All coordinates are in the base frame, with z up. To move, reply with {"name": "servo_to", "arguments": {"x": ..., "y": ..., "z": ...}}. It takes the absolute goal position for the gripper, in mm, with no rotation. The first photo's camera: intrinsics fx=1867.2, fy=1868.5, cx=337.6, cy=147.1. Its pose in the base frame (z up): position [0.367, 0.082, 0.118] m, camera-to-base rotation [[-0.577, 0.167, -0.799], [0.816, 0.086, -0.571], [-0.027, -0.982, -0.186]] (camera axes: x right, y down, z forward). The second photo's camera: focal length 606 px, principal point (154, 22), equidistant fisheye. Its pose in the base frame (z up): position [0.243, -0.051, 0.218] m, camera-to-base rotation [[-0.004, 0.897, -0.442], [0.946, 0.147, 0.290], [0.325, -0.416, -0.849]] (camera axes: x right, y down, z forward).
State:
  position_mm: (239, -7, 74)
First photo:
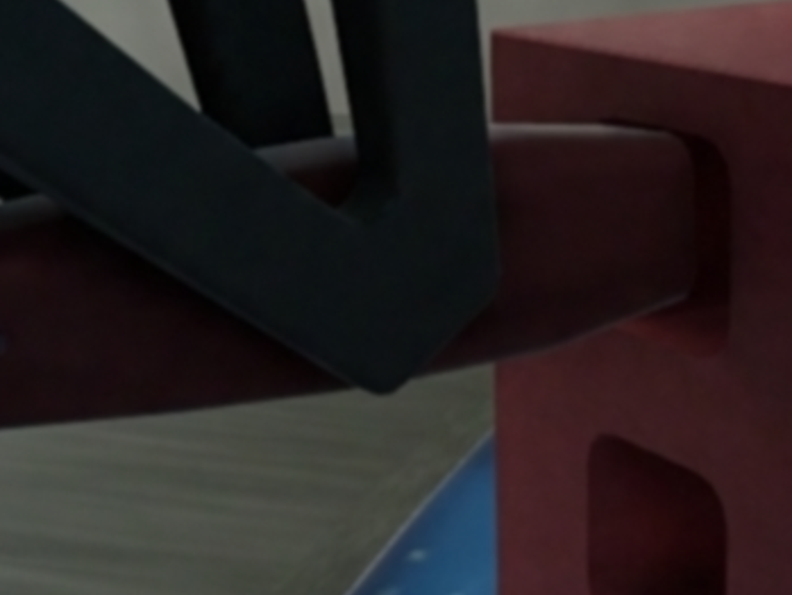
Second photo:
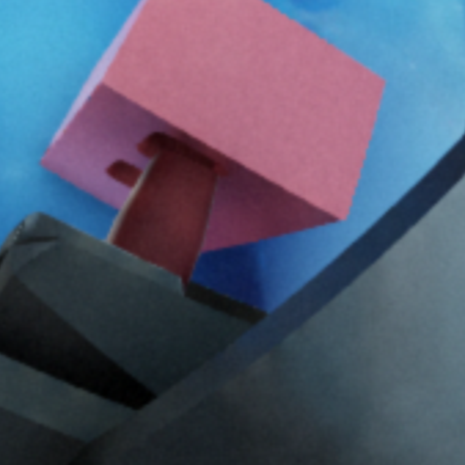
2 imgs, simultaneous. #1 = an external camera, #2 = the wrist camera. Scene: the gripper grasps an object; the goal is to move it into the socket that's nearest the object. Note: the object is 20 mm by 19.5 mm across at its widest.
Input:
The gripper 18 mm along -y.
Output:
{"name": "servo_to", "arguments": {"x": 239, "y": -25, "z": 74}}
